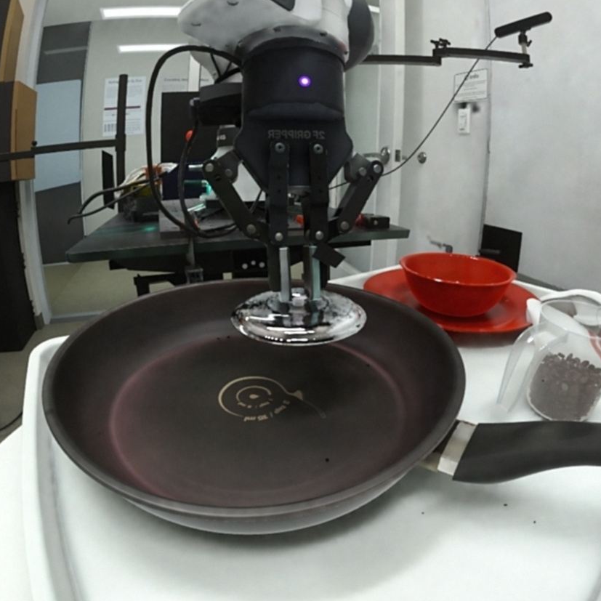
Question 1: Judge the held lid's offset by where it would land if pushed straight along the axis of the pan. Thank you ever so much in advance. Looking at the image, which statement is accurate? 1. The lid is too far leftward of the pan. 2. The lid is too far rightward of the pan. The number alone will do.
2

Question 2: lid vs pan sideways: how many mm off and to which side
36.2 mm, right
